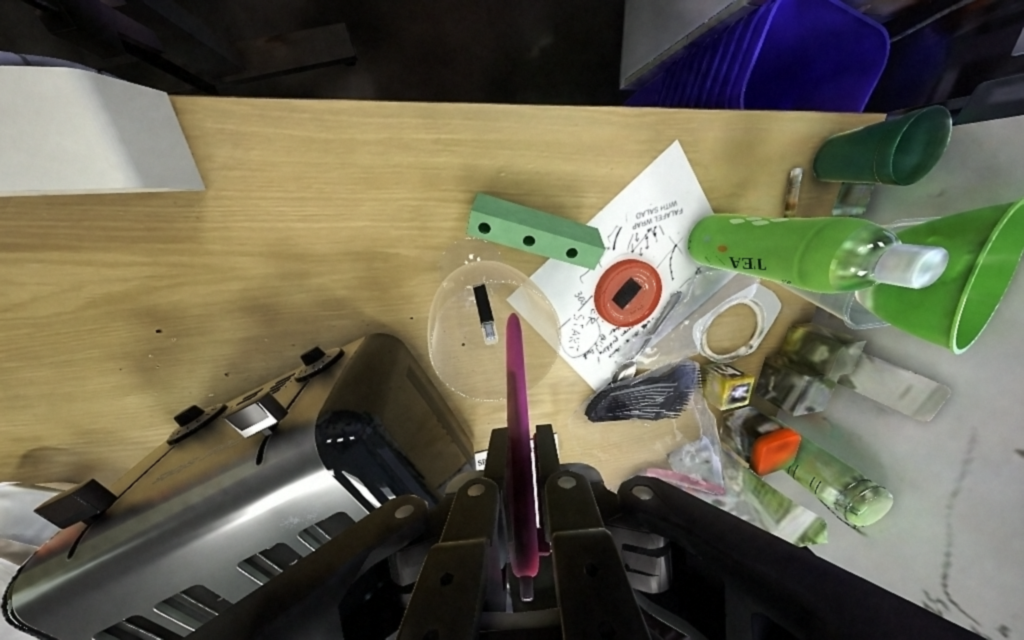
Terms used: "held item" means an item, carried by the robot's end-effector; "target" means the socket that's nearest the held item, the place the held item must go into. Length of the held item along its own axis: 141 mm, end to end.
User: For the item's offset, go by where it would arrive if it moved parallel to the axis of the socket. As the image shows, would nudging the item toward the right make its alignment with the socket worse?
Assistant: No
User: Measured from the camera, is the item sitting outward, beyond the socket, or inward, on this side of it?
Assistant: Inward
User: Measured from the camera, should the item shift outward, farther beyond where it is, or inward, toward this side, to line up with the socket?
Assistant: Outward
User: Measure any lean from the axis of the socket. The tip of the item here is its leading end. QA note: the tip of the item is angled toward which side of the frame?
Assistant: Left
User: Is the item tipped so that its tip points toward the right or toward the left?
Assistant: Its tip points toward the left.
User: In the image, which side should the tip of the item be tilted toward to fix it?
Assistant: Right
